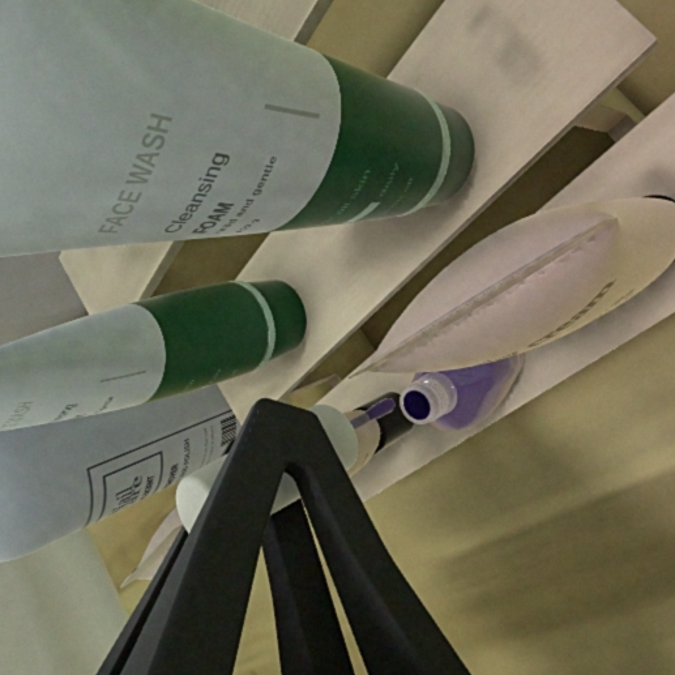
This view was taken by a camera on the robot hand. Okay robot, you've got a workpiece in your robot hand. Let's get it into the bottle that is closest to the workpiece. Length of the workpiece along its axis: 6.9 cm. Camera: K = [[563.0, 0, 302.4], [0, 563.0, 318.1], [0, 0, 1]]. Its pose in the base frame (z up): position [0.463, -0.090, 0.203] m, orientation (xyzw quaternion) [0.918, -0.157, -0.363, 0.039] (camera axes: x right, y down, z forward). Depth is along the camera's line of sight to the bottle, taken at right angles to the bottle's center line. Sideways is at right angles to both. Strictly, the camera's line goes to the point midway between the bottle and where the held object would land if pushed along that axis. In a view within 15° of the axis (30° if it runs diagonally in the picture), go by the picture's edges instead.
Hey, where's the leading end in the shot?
(390, 403)

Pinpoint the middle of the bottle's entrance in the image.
(416, 405)

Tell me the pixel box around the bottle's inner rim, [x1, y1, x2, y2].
[403, 390, 429, 419]

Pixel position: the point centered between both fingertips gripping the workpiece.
(270, 427)

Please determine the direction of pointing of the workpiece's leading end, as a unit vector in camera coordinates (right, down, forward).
[0.65, -0.19, 0.73]

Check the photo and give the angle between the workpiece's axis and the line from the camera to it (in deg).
38°

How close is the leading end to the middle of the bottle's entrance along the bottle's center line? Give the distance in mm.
14 mm

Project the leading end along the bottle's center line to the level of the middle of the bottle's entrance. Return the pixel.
(415, 389)

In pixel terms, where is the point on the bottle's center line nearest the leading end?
(391, 420)

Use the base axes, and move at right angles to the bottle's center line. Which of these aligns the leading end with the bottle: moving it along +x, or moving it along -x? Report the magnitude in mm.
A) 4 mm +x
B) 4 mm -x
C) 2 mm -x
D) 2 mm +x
C

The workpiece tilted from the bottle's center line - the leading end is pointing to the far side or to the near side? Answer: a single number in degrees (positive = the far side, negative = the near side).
0

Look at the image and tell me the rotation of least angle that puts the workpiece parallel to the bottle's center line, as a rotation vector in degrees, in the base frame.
[0, 0, 0]

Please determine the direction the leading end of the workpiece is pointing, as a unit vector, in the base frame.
[0.00, 0.01, -1.00]

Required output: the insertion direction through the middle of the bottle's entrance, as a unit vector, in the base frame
[0.00, 0.00, -1.00]

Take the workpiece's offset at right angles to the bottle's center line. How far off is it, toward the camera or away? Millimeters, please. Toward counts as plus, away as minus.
+3 mm

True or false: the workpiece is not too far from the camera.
True
